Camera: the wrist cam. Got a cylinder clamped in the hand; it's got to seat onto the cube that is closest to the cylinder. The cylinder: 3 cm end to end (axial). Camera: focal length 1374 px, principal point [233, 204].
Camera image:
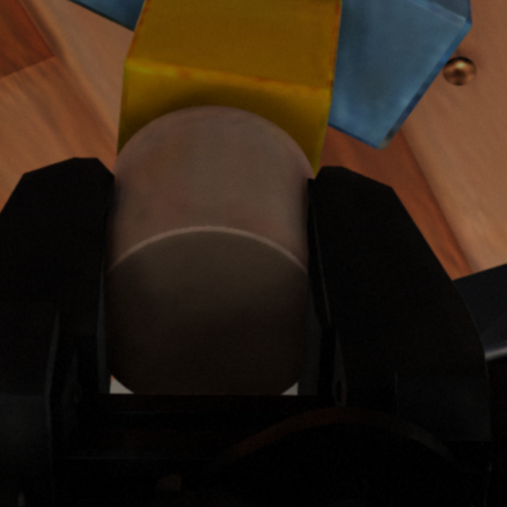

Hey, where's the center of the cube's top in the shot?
[216, 159]
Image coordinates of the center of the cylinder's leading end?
[212, 194]
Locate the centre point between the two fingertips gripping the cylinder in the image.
[209, 237]
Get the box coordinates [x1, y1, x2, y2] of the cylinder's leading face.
[108, 103, 316, 277]
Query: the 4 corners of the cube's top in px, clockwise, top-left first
[122, 60], [334, 94], [303, 251], [109, 220]
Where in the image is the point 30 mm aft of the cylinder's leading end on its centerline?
[210, 327]
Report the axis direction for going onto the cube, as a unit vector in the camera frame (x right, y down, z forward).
[0.11, -0.60, 0.79]
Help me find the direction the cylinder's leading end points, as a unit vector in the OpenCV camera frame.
[-0.01, -0.55, 0.84]
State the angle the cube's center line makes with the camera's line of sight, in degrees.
36°
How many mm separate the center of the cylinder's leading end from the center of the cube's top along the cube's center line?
8 mm
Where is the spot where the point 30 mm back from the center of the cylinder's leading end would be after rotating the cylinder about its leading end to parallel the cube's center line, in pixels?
[182, 338]
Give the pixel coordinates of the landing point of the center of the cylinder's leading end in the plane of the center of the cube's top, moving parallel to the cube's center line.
[218, 160]
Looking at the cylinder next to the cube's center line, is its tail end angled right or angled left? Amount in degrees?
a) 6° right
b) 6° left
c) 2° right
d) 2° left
a
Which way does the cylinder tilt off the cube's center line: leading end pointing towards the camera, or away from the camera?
away
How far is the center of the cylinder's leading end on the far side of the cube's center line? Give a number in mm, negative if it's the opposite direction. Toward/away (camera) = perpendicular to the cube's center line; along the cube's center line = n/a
0
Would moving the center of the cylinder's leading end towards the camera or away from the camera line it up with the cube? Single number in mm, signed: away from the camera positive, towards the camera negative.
0
